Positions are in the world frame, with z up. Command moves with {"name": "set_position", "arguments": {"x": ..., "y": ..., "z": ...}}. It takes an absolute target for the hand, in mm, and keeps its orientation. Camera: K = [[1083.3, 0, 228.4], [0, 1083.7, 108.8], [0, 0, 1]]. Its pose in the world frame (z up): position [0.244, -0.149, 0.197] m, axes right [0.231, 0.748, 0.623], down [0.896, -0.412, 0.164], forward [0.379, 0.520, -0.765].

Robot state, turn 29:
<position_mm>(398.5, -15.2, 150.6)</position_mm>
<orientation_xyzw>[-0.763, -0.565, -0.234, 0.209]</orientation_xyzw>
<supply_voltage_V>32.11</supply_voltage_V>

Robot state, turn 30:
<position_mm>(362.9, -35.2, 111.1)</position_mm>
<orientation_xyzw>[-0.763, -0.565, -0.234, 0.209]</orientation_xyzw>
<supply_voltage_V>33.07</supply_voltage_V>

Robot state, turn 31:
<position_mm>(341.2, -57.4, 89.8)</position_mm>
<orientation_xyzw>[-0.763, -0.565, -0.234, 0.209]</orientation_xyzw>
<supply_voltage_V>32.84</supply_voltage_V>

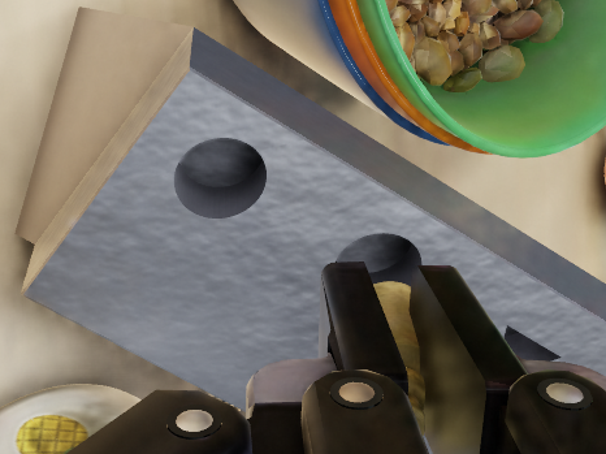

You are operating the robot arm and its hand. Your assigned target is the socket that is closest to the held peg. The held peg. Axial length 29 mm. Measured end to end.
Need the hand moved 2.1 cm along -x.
{"name": "set_position", "arguments": {"x": 320.2, "y": -57.4, "z": 89.8}}
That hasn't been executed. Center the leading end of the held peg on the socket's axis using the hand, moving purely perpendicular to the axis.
{"name": "set_position", "arguments": {"x": 349.8, "y": -57.1, "z": 89.0}}
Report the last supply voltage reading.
32.84 V
